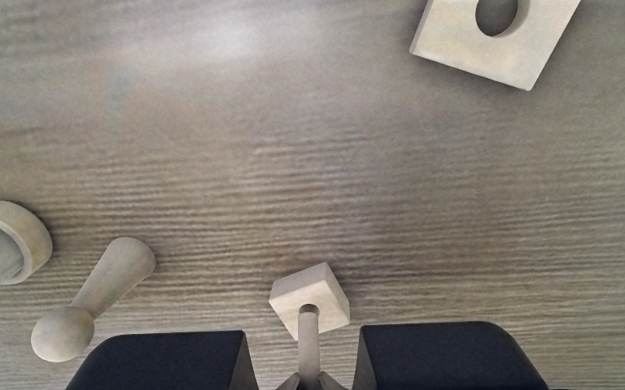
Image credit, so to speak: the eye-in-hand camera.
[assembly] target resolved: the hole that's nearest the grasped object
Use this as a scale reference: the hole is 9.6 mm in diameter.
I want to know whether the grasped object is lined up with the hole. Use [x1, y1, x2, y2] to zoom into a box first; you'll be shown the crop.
[230, 220, 400, 390]
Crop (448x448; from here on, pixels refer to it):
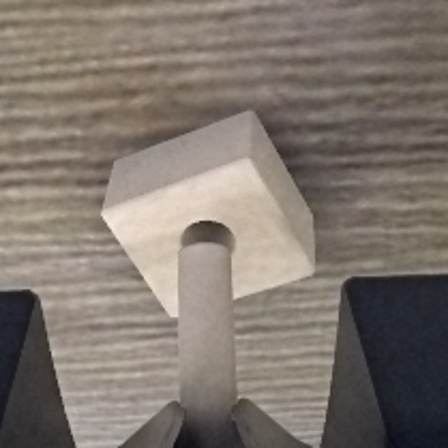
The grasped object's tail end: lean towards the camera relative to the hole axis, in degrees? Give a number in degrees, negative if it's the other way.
-26
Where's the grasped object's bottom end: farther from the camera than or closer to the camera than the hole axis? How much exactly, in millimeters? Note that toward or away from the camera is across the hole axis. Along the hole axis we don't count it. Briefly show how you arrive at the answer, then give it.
Leading end at [204, 250], hole at [208, 243]
Gap along the axis ≈ 11.7 mm
Pushed straight in, it lands at [209, 203]
Its miss has a component of 40.4 px closer to the camera
Scale that way ≈ 4.33 px/mm
Offset = 40.4 / 4.33 = 9.3 mm
=> Closer, 9.3 mm
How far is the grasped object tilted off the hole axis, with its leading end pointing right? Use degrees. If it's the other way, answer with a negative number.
-7
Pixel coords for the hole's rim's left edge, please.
[181, 240]
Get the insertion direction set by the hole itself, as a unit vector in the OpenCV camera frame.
[0.06, -0.42, 0.90]
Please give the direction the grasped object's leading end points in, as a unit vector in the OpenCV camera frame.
[-0.03, -0.79, 0.62]
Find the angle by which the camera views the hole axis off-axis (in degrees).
43°
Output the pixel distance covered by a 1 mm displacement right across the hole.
5.5
